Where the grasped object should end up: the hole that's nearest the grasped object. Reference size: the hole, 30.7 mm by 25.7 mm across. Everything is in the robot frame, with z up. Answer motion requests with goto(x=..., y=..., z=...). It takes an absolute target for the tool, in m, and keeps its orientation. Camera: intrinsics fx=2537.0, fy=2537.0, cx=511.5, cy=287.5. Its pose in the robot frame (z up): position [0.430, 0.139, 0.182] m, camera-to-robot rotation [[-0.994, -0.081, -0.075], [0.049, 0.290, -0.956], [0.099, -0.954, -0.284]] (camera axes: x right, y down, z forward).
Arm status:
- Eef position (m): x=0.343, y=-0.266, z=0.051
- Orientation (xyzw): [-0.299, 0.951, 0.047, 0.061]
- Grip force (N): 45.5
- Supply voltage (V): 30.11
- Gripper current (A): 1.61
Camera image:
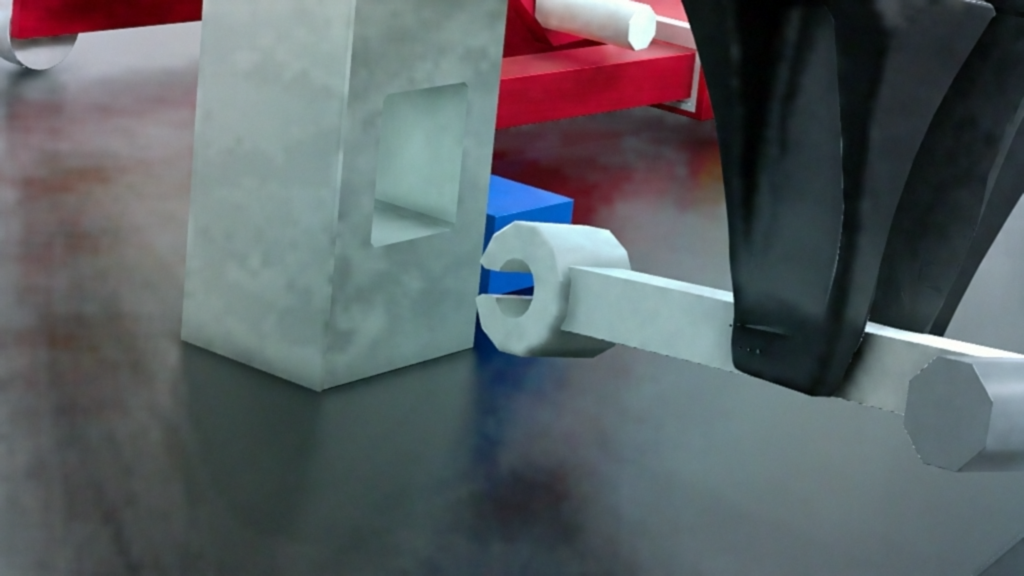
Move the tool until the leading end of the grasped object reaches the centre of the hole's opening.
goto(x=0.363, y=-0.277, z=0.070)
